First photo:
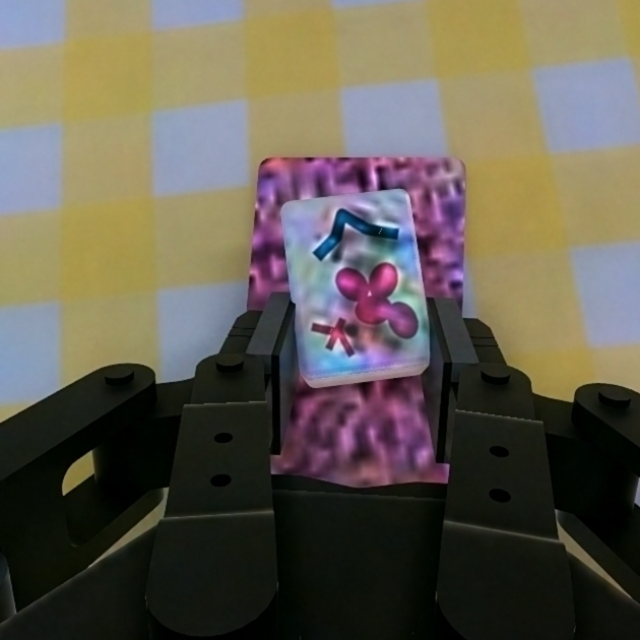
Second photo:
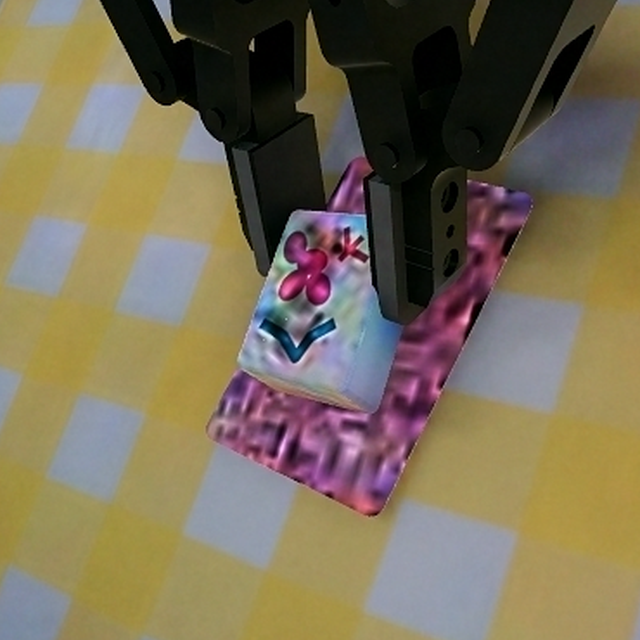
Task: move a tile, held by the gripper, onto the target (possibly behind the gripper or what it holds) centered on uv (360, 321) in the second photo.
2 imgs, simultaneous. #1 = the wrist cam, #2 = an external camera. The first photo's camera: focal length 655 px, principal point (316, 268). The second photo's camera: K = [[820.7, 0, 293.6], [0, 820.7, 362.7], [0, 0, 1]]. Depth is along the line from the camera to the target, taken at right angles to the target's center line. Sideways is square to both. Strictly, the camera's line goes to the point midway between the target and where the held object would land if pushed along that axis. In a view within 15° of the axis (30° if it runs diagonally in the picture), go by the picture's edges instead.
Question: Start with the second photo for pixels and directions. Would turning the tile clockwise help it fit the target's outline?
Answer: Yes.
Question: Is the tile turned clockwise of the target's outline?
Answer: No.
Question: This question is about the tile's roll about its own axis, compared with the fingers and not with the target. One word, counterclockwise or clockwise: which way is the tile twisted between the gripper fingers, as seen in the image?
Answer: counterclockwise
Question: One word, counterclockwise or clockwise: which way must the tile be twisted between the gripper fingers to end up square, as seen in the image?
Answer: clockwise
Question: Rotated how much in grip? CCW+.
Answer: +9°
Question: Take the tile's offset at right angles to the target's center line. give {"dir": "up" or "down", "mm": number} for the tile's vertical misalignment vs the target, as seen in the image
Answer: {"dir": "down", "mm": 2.3}
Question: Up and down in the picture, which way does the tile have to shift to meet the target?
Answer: Up
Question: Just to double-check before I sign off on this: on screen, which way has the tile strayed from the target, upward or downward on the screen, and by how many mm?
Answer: Downward, 2.3 mm
